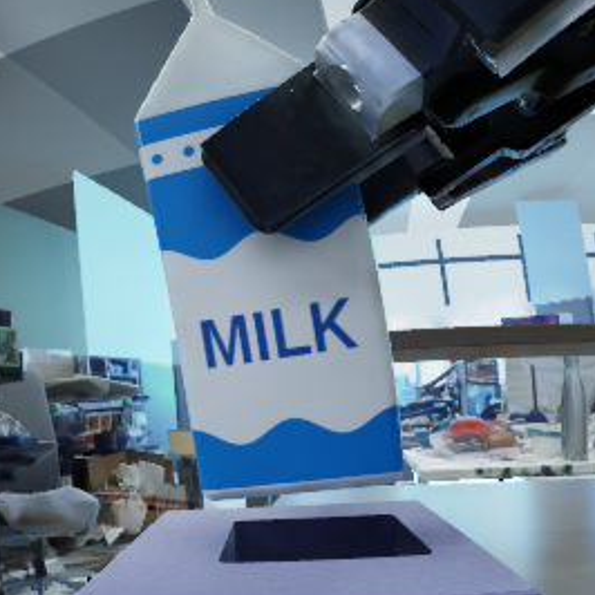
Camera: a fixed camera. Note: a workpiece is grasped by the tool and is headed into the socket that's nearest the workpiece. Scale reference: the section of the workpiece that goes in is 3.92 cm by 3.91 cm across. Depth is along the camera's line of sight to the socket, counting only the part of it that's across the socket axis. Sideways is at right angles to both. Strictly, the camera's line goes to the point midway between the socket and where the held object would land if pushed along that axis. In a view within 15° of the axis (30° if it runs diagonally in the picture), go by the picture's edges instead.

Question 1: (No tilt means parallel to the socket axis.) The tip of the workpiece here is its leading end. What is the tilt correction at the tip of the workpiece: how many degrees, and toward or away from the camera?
3° toward the camera
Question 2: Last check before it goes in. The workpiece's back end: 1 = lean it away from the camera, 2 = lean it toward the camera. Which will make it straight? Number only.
1
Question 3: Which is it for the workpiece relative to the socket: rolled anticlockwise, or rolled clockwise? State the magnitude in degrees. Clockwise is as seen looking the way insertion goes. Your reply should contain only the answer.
Clockwise, 8 deg
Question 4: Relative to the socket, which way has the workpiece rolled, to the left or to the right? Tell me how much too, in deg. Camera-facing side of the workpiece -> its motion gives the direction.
Left, 8 deg
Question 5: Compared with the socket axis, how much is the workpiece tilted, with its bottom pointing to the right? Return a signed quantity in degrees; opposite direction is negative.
+4
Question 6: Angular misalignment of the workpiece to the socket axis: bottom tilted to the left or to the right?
Right
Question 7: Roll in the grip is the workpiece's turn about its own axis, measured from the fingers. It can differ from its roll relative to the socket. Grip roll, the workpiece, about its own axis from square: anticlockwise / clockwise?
Anticlockwise
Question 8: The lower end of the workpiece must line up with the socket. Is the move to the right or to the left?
Right
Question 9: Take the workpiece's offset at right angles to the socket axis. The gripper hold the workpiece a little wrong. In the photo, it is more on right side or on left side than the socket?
Left side
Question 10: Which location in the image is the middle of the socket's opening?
(320, 535)
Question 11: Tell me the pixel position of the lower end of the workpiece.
(309, 479)
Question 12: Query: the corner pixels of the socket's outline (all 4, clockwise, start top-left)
(234, 520), (393, 513), (434, 554), (217, 563)
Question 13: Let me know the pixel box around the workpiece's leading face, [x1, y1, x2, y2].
[204, 456, 403, 507]
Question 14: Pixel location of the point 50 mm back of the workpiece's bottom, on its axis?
(272, 247)
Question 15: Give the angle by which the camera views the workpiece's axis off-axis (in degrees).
79 deg
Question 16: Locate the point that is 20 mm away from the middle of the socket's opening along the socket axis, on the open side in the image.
(317, 442)
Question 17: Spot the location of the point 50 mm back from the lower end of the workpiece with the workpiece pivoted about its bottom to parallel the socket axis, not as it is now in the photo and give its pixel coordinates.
(289, 248)
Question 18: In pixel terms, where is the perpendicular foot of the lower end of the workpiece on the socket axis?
(318, 479)
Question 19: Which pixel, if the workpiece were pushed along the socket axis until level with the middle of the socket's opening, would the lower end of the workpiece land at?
(311, 535)
